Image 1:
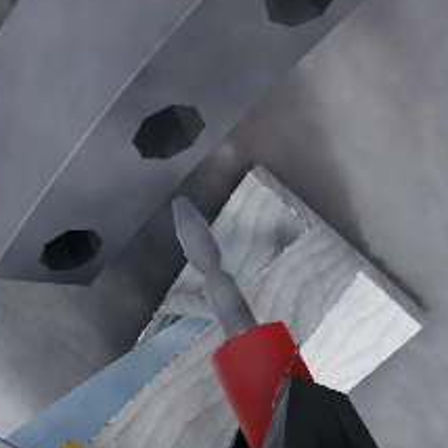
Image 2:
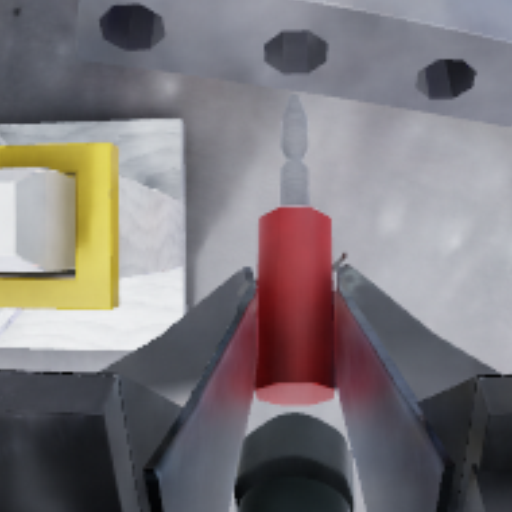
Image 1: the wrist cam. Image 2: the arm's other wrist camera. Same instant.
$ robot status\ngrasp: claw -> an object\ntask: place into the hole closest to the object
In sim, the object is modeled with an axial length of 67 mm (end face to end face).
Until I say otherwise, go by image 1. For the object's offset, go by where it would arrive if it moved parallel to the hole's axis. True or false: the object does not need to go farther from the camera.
False
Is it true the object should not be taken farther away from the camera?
No
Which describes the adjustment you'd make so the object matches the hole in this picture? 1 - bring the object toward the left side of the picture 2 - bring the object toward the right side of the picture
2
